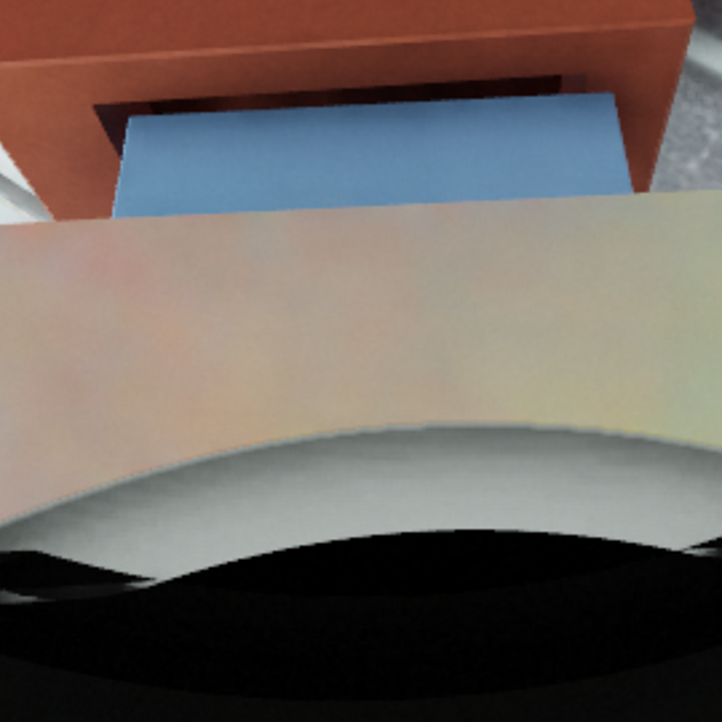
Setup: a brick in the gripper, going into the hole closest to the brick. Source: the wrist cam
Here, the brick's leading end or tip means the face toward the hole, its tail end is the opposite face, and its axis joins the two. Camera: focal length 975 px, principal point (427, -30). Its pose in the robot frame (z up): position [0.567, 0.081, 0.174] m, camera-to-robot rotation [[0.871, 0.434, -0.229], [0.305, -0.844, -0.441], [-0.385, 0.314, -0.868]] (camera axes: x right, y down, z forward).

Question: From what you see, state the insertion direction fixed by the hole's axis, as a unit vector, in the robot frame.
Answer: [-0.52, 0.33, -0.79]
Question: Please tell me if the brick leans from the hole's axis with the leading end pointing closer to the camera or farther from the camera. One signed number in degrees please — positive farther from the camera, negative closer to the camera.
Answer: -1
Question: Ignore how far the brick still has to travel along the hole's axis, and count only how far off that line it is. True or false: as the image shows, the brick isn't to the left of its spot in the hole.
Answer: True
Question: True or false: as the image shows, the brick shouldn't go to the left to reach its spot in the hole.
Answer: False
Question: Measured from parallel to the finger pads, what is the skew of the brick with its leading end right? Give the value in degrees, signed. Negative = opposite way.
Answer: 0
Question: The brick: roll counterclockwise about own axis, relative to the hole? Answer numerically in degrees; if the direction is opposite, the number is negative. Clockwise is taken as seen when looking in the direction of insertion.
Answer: -1
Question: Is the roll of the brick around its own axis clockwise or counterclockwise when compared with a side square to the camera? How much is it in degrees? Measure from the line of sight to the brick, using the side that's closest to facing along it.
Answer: Counterclockwise, 2°
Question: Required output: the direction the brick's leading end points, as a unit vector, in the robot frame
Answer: [-0.52, 0.35, -0.78]
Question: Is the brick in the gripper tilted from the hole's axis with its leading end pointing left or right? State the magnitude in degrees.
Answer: 0°
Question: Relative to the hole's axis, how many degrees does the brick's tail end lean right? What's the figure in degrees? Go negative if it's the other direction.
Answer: 0
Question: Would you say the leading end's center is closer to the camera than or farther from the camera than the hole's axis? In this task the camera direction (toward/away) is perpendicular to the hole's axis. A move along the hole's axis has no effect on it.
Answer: Farther
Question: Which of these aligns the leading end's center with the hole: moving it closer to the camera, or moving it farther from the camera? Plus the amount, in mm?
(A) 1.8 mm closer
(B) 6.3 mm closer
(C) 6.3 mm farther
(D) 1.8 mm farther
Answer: A
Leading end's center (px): (378, 162)
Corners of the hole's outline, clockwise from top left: (90, 104), (588, 72), (570, 194), (153, 221)
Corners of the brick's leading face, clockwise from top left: (128, 115), (613, 91), (586, 201), (178, 222)
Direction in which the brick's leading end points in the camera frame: [-0.05, -0.76, 0.64]
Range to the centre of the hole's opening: 14.2 cm
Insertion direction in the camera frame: [-0.05, -0.75, 0.66]
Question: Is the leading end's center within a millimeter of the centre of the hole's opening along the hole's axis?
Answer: Yes
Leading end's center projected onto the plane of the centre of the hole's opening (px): (378, 159)
